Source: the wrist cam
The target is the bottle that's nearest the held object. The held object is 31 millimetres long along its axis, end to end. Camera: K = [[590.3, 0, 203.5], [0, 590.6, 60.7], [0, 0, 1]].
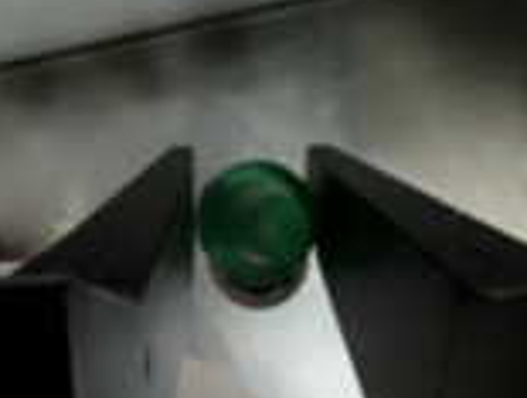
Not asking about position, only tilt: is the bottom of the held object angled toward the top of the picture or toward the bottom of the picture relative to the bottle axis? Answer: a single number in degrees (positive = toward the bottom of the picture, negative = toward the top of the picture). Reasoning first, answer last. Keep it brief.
Bottom at (248, 217)
30 mm back along its center line: (268, 224)
If it were straight, that would be at (239, 197)
The difference has a component of 26.8 px toward the bottom of the picture
At about 7.51 px/mm, that's 26.8 / 7.51 = 3.6 mm
Its top leans asin(3.6 / 30) = 7° that way, so its bottom points toward the top of the picture
Answer: -7
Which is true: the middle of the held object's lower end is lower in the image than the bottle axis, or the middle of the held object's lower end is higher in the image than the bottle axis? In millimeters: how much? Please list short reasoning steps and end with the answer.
Bottom at (248, 217), bottle at (257, 251)
Gap along the axis ≈ 5.9 mm
Pushed straight on, it lands at (250, 219)
Its miss has a component of 31.9 px toward the top of the picture
Scale that way ≈ 5.41 px/mm
Offset = 31.9 / 5.41 = 5.9 mm
Answer: Higher, 5.9 mm
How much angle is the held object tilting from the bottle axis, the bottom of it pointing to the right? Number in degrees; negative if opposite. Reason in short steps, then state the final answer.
Bottom at (248, 217)
30 mm back along its center line: (268, 224)
If it were straight, that would be at (239, 197)
The difference has a component of 28.0 px to the right
At about 7.33 px/mm, that's 28.0 / 7.33 = 3.8 mm
Its top leans asin(3.8 / 30) = 7° that way, so its bottom points to the left
Answer: -7
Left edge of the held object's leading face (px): (193, 217)
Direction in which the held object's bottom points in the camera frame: [-0.01, 0.22, 0.97]
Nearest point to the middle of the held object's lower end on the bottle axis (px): (256, 250)
